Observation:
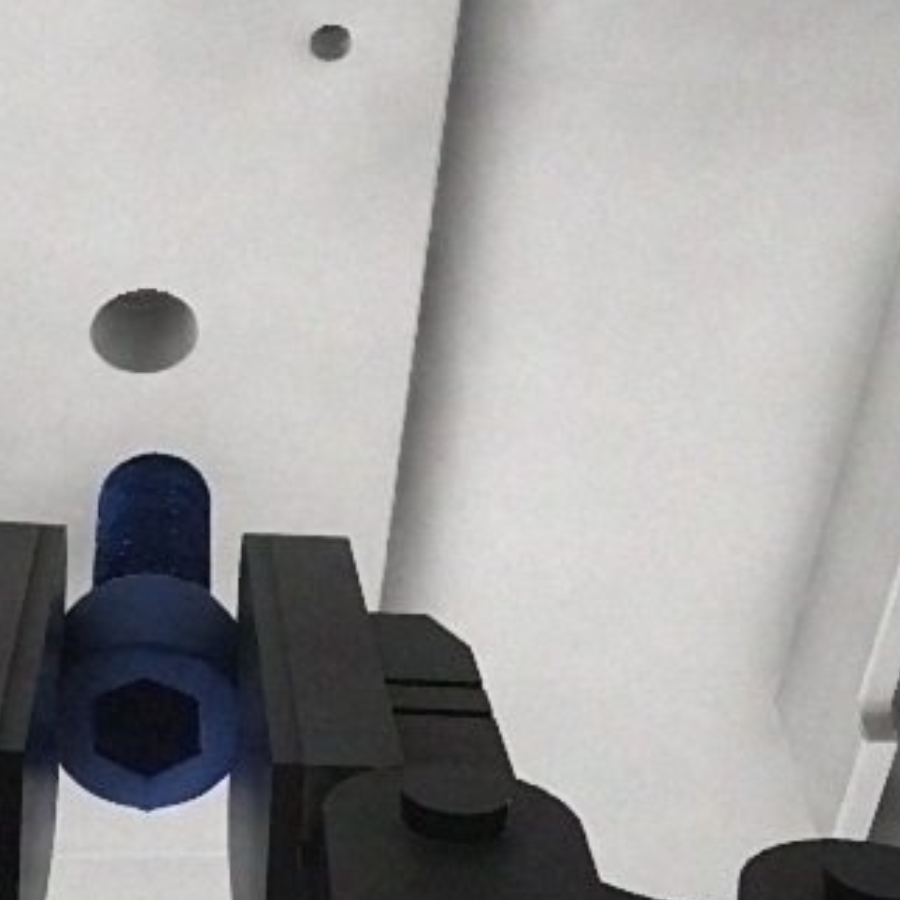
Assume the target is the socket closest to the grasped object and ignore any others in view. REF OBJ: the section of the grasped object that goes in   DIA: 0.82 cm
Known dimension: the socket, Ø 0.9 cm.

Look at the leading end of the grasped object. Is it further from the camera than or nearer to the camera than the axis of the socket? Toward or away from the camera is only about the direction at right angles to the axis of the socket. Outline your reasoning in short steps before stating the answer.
Leading end at [154, 497], socket at [144, 332]
Gap along the axis ≈ 26.7 mm
Pushed straight in, it lands at [142, 270]
Its miss has a component of 62.3 px nearer to the camera
Scale that way ≈ 9.13 px/mm
Offset = 62.3 / 9.13 = 6.8 mm
So: Nearer
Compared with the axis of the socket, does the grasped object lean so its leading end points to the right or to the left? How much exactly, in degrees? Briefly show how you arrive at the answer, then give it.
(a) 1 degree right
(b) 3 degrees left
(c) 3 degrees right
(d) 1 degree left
Leading end at [154, 497]
20 mm back along its center line: [149, 652]
If it were straight, that would be at [165, 708]
The difference has a component of 13.7 px to the left
At about 14.94 px/mm, that's 13.7 / 14.94 = 0.9 mm
Its back end leans asin(0.9 / 20) = 3° that way, so its leading end points to the right
So: c
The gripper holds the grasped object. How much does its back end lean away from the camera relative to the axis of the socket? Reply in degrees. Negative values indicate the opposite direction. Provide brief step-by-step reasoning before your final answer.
If it were straight, the grasped object would be seen about 45° from end-on
It's seen about 31° from end-on
Its back end leans 45 - 31 = 14° nearer to the camera, so its leading end points further from the camera
So: -14
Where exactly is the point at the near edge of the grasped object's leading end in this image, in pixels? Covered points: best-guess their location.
[152, 448]
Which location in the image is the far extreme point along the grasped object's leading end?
[156, 546]
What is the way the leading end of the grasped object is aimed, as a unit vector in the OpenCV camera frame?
[0.04, -0.36, 0.93]
